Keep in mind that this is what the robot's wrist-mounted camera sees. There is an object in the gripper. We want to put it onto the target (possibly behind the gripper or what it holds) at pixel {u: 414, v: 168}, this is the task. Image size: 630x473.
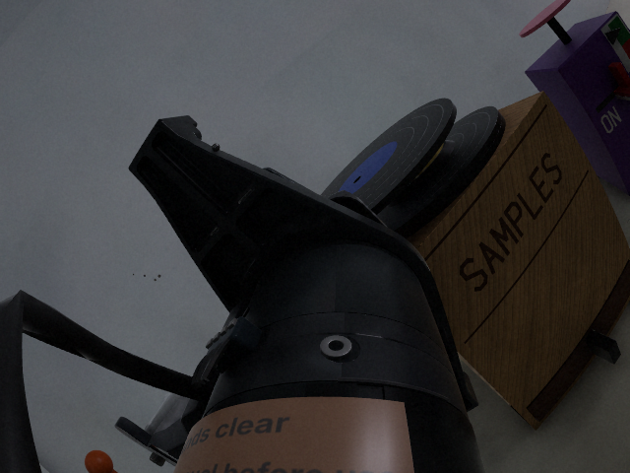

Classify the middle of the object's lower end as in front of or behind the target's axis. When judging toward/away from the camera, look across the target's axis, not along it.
in front
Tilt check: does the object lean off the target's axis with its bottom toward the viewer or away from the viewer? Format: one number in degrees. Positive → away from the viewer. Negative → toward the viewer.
7
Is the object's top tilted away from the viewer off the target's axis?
no
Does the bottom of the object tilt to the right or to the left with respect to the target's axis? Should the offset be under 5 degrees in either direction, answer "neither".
neither
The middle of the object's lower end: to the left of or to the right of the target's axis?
left
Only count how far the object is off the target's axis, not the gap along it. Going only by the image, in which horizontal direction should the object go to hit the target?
Rightward
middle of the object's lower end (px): (369, 174)
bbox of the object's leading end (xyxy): [294, 102, 456, 258]
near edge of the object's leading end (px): (386, 206)
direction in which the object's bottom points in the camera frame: [0.72, 0.66, 0.23]
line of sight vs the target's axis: 80 degrees
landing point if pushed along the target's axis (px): (391, 196)
